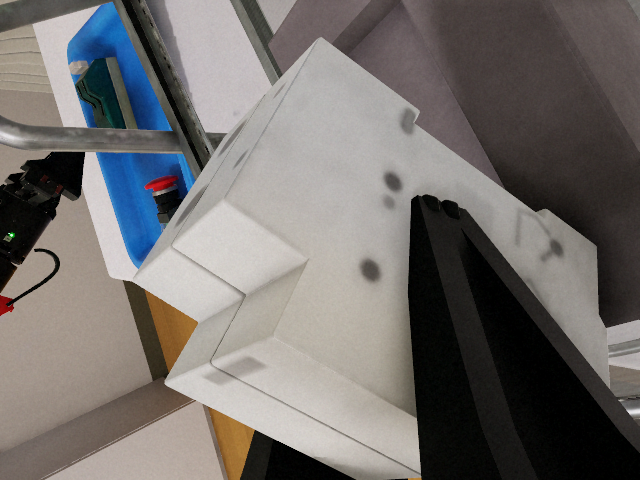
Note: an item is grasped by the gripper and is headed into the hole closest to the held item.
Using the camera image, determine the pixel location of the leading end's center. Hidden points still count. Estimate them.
x=409, y=188

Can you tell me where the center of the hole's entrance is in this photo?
x=410, y=152

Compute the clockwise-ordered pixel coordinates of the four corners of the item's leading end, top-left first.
x=310, y=28, x=596, y=242, x=474, y=294, x=226, y=136

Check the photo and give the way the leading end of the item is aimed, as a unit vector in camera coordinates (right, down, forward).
[0.25, -0.78, 0.57]

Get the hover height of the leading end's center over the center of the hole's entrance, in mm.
24.6 mm

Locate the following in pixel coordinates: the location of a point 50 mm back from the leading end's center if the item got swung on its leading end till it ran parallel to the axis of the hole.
x=182, y=270

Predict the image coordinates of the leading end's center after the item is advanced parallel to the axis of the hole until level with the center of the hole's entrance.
x=482, y=162

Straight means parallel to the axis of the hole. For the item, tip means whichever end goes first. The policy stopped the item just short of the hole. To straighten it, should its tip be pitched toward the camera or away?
Its tip should be pitched toward the camera.

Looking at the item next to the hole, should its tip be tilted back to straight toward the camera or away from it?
Its tip should be tilted back toward the camera.

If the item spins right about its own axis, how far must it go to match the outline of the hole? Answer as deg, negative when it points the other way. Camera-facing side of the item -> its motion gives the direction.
-1

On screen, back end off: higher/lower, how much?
Lower, 38°

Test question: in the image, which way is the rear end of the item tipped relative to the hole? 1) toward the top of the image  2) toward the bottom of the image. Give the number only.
2

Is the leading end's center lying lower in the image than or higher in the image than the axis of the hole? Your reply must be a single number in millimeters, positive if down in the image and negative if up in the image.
+7.5

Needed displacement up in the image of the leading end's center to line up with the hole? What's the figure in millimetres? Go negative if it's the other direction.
+7.5

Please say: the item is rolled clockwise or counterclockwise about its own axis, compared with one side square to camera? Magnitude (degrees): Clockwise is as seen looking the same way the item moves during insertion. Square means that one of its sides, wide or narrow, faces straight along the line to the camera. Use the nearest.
Clockwise, 32°

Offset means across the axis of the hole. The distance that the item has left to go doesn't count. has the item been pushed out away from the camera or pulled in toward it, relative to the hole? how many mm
pulled in toward the camera, 19.4 mm

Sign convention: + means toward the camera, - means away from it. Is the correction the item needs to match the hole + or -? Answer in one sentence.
The correction is -.
